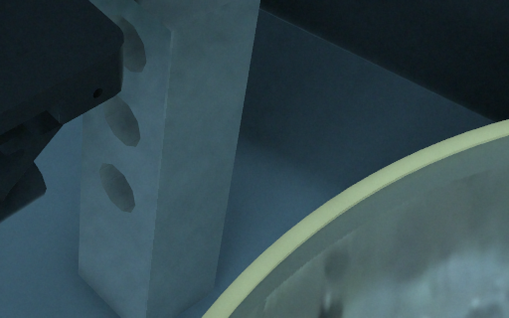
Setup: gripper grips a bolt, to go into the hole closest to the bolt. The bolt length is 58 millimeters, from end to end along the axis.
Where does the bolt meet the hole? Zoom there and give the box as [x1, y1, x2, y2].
[0, 40, 200, 240]
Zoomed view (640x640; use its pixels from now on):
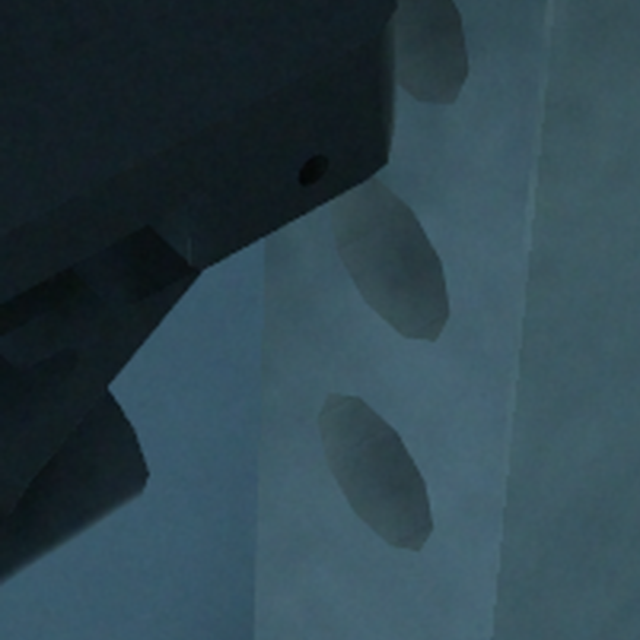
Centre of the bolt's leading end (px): (94,420)
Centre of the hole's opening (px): (388,256)
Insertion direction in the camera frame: [0.72, -0.44, 0.53]
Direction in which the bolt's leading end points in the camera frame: [0.73, -0.50, 0.47]
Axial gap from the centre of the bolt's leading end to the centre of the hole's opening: 31.2 mm
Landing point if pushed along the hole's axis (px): (368,270)
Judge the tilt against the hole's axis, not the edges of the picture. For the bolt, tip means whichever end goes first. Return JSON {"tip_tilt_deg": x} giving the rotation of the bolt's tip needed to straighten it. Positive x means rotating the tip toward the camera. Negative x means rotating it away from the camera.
{"tip_tilt_deg": -4}
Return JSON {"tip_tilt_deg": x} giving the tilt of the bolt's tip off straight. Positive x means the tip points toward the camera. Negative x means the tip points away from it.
{"tip_tilt_deg": 4}
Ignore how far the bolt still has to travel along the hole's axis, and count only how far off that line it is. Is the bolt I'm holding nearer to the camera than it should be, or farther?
It's farther than it should be.
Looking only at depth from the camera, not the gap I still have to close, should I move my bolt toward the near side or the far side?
Toward the near side.
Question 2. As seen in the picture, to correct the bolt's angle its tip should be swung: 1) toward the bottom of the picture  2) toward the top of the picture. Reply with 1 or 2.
1
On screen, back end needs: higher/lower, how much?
Higher, 3°
